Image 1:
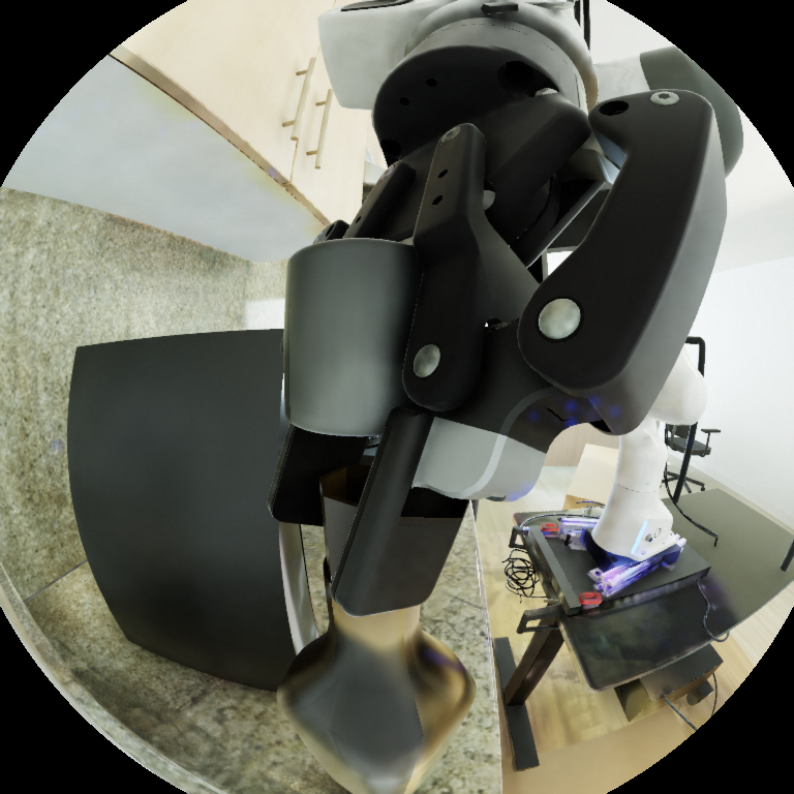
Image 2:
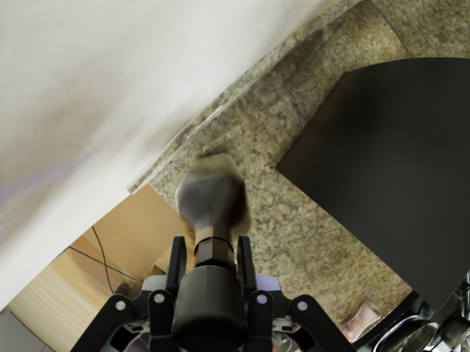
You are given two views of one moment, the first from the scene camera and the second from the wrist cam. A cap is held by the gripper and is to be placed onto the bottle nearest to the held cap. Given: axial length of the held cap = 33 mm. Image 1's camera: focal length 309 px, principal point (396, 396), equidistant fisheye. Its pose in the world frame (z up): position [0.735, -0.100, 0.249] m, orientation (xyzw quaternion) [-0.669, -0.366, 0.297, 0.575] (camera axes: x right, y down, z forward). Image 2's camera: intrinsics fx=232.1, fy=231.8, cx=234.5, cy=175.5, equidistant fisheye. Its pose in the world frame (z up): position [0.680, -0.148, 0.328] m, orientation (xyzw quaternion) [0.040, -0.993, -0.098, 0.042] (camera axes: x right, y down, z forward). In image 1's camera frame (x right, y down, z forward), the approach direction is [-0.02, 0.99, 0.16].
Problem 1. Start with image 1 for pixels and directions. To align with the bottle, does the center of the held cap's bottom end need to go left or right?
Right

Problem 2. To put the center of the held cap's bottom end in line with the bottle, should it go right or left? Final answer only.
Right

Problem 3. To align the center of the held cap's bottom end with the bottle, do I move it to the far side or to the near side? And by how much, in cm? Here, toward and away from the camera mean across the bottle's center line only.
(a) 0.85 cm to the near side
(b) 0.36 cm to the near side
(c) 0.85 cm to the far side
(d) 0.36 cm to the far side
d

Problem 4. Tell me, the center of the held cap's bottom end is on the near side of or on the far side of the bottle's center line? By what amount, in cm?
0.36 cm to the near side

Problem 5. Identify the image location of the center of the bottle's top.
(371, 482)

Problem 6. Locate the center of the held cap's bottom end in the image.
(359, 418)

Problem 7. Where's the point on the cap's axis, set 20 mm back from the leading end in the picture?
(360, 321)

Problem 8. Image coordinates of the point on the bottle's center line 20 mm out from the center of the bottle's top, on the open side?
(371, 398)

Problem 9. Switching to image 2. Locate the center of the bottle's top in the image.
(213, 276)

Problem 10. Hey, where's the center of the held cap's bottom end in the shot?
(210, 288)

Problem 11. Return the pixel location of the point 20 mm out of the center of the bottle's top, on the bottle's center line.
(213, 298)

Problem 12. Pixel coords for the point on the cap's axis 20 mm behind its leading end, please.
(210, 315)

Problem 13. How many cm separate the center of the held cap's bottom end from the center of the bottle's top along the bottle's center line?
1.64 cm

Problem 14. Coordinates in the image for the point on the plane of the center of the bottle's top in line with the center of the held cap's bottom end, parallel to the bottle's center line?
(210, 270)

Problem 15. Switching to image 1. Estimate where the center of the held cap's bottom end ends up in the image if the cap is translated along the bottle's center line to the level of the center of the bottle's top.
(360, 488)
